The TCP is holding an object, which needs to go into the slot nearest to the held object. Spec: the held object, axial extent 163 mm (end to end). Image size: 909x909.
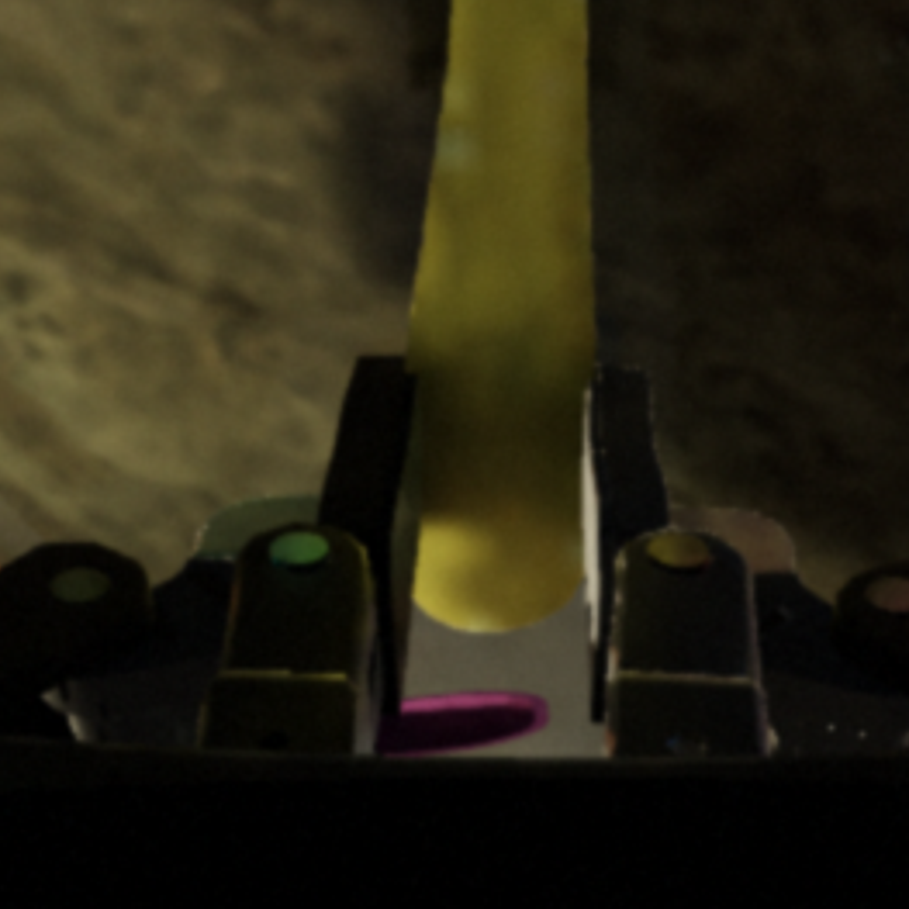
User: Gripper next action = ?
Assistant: Swing the object's back end 7° left and 4° to the near side, pivoting on its leading end. Shift the object 10.4 mm left and 9.6 mm to the far side. Then slide it straight in.
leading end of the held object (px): (495, 627)
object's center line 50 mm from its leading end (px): (488, 287)
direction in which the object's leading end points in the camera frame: [-0.05, 0.87, 0.49]
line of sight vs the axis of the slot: 37°
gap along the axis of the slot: 29.3 mm
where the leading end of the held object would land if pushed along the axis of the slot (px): (522, 763)
